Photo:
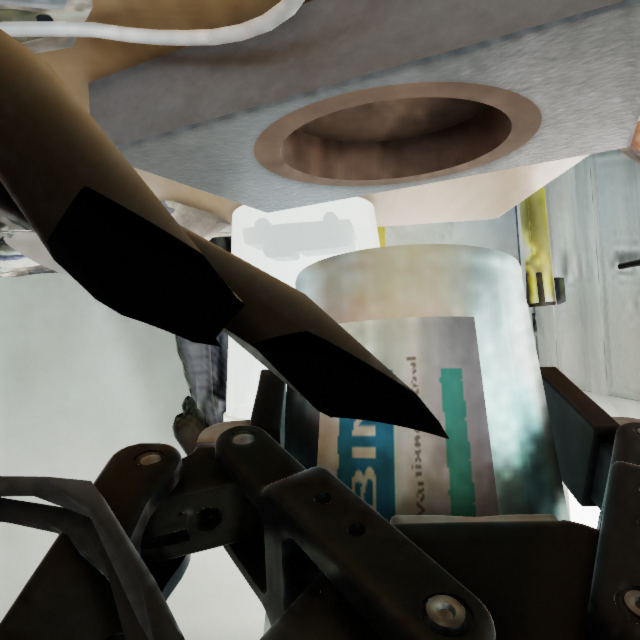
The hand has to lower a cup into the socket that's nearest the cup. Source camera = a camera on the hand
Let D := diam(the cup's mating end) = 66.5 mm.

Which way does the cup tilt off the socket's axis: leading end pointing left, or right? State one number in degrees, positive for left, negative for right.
-1

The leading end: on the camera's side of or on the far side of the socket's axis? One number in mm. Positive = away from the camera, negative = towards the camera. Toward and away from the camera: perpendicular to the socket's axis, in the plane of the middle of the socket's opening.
-1.0

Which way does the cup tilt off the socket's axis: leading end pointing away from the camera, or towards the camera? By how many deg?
9° away

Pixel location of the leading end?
(405, 277)

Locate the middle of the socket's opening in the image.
(392, 147)

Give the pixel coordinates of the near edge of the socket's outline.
(389, 99)

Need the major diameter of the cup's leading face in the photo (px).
226

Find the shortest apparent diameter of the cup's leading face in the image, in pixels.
56

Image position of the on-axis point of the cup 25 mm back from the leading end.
(409, 361)

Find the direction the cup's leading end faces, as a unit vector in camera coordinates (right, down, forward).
[-0.02, -0.98, 0.18]

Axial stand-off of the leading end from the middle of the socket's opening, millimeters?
39.5 mm

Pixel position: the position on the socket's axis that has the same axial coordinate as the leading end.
(401, 278)

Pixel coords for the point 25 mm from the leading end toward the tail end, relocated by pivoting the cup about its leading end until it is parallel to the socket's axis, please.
(410, 361)

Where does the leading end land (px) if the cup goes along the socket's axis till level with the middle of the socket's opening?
(396, 145)
